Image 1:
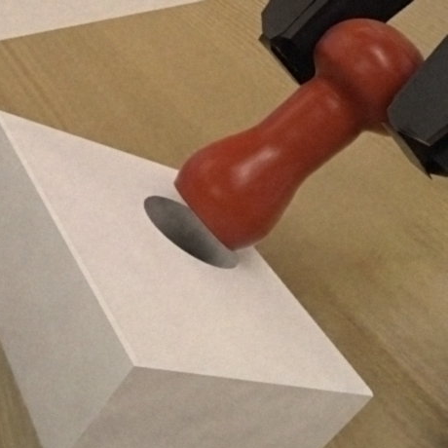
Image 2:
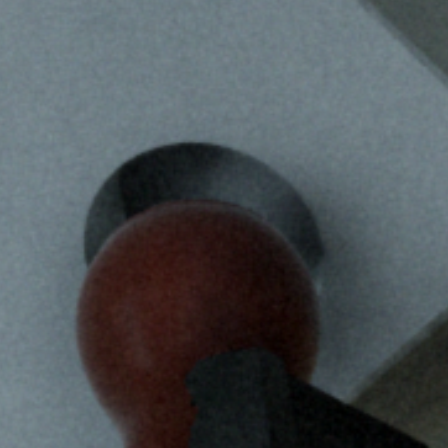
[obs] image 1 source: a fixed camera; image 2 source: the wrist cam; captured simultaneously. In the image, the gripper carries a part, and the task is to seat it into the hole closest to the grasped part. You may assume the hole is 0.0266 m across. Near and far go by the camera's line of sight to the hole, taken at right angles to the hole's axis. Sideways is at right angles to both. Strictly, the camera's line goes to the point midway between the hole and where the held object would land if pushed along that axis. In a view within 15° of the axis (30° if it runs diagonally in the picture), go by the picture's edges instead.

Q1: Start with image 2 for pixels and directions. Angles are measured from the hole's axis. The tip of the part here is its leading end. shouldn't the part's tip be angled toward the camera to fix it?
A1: no

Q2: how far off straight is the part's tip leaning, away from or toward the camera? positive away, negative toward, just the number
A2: -8.0°

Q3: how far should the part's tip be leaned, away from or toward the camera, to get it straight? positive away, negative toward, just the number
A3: +8.0°

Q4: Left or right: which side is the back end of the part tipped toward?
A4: Right
